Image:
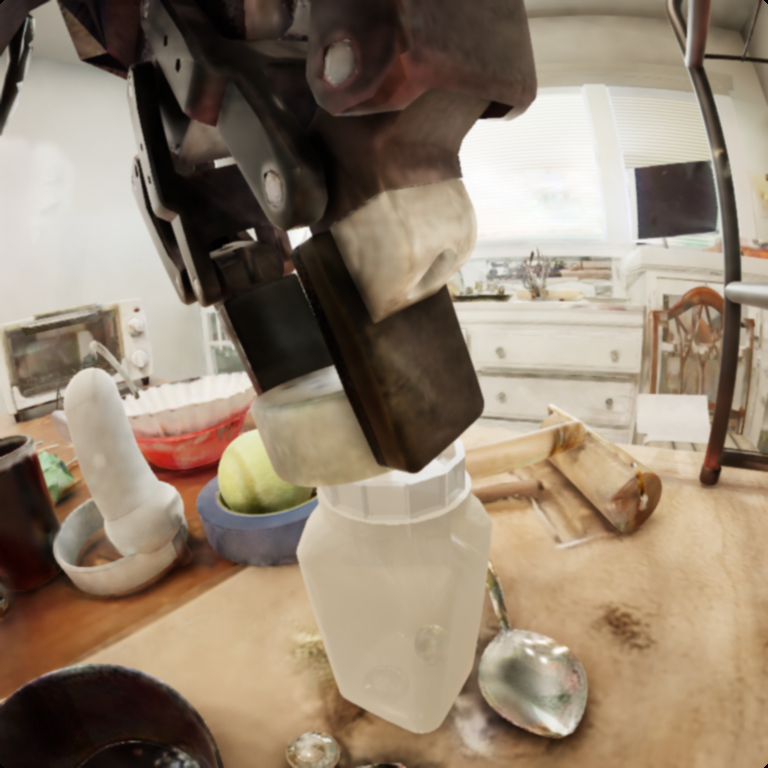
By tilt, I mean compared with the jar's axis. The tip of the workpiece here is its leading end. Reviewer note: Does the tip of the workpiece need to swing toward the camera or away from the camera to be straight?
The tip needs to swing 3° away from the camera.

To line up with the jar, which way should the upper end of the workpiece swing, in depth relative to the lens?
Toward the lens

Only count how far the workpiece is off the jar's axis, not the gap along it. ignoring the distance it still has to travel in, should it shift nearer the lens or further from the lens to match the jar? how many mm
further from the lens, 6.7 mm

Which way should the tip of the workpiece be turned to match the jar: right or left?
Left

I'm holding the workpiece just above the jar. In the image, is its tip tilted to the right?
Yes

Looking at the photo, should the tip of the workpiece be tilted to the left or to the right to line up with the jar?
To the left.

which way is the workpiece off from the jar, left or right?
left

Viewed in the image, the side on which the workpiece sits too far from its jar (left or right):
Left
